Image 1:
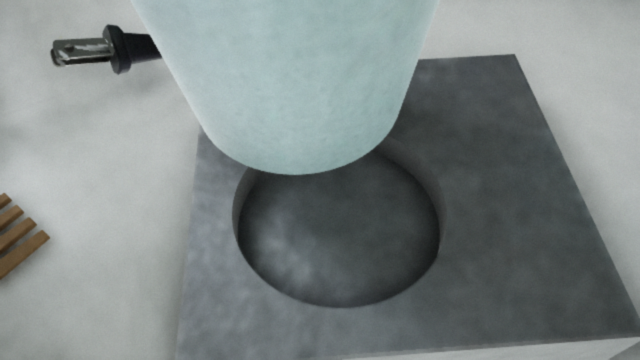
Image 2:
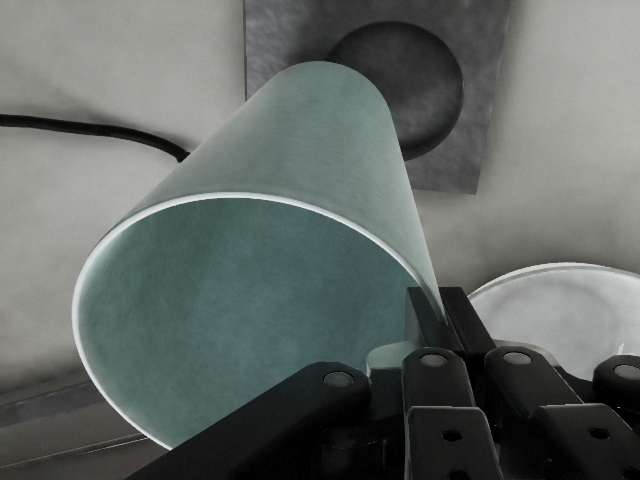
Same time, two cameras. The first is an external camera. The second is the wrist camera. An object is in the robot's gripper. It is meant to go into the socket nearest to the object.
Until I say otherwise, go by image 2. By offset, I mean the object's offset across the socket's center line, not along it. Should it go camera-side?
Yes.
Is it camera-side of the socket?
No.
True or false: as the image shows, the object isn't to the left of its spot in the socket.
False
